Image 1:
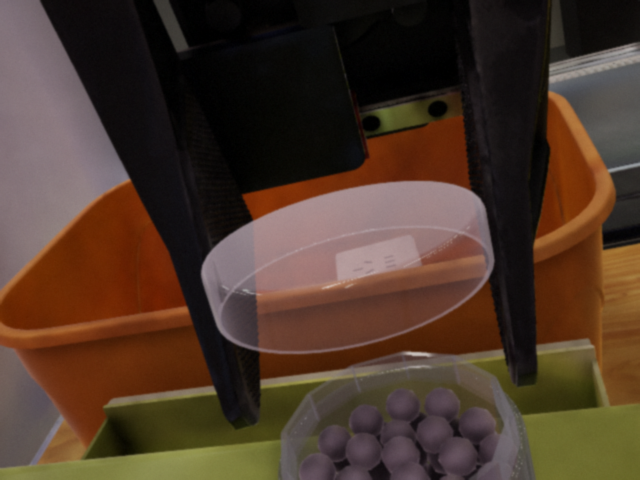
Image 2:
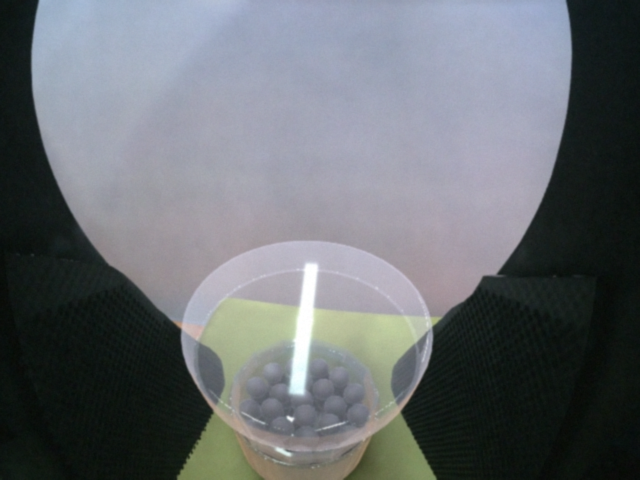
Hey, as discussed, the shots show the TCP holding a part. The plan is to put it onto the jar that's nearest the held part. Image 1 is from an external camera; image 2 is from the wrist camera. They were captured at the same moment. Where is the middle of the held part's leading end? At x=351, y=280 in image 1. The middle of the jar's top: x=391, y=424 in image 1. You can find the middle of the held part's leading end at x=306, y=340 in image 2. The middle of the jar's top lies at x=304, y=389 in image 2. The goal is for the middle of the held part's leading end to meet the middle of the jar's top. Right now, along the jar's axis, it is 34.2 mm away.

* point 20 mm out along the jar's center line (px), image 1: x=370, y=352
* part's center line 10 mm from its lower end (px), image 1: x=340, y=237
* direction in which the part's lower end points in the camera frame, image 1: [0.24, 0.92, 0.32]
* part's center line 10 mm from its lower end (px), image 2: x=306, y=314
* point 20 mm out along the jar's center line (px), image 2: x=305, y=354
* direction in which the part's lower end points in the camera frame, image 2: [-0.03, 0.84, 0.54]
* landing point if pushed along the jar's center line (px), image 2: x=305, y=405
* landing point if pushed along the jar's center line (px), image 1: x=388, y=404
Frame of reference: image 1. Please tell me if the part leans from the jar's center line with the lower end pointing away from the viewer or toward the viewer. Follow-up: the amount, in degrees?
toward, 6°
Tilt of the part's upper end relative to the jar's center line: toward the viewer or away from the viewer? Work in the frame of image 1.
away
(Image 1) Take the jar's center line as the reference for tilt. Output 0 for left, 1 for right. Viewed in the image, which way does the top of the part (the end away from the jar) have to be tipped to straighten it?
0
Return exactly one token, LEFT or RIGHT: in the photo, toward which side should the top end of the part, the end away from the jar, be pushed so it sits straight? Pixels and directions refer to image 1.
LEFT
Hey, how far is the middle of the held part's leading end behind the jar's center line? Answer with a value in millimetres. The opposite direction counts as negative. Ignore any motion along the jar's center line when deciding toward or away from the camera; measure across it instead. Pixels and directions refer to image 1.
7.0
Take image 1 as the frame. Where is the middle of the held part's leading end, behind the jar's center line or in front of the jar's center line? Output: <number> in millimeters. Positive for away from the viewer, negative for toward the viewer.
7.0
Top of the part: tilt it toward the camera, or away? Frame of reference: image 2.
Away
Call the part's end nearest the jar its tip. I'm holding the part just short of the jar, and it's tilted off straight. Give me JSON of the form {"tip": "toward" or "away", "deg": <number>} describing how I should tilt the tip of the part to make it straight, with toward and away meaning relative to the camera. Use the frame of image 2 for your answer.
{"tip": "toward", "deg": 6}
